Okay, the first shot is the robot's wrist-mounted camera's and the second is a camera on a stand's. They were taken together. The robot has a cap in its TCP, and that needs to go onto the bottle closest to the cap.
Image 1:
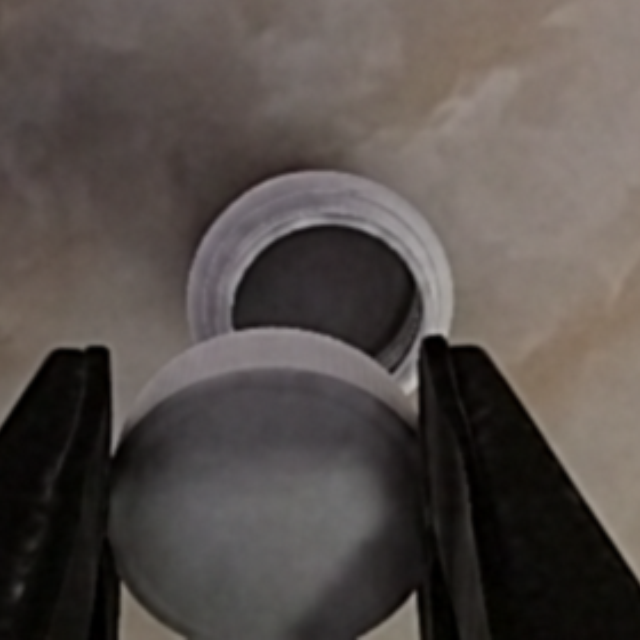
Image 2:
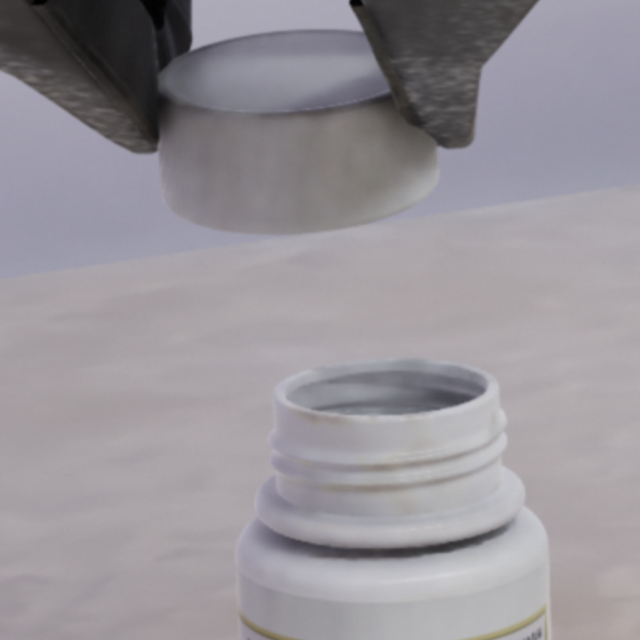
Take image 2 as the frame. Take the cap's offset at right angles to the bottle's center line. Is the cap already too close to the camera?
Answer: Yes

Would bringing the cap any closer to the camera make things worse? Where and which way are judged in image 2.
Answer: Yes

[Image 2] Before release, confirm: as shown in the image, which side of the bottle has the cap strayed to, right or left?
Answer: Left

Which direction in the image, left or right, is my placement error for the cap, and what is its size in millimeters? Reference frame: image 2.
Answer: Left, 8 mm

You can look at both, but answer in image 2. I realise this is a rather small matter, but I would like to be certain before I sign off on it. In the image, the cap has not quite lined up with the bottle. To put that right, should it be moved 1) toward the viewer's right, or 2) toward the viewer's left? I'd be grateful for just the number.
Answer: 1

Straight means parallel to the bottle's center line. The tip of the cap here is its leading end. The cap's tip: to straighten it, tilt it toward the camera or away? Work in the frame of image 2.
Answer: Toward, by 7°.

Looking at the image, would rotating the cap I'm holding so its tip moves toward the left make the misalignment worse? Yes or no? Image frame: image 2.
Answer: No

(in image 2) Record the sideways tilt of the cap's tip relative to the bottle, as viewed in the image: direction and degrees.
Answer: Right, 2°
